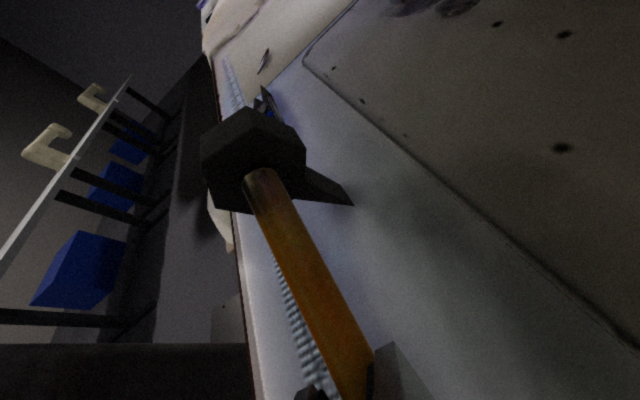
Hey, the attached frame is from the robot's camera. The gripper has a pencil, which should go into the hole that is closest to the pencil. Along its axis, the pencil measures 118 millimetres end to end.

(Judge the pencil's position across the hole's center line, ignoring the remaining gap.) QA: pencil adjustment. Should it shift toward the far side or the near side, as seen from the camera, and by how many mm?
Far side, 4 mm
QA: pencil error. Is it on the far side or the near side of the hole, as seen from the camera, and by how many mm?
Near side, 4 mm
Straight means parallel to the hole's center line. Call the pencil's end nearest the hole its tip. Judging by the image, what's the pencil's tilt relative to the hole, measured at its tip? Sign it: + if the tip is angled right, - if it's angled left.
-9°
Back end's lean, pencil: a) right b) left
a
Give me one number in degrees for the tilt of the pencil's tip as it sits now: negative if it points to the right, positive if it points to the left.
+9°
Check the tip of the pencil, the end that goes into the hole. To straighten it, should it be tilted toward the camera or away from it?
Away from it
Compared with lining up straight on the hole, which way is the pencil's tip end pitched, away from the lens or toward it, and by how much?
Toward the lens, 17°
